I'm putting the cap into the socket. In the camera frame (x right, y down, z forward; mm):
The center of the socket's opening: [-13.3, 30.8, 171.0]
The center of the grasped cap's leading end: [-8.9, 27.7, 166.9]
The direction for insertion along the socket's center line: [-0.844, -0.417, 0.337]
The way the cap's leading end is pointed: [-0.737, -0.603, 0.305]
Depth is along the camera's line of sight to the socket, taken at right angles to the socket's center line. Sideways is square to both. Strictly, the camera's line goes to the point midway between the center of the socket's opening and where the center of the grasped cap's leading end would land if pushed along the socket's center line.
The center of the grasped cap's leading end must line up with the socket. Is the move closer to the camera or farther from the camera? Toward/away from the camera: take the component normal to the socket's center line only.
Farther
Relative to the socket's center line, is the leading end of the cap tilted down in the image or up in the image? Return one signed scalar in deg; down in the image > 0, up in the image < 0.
-12
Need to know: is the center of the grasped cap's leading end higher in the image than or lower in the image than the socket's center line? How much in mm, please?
4.0 mm higher
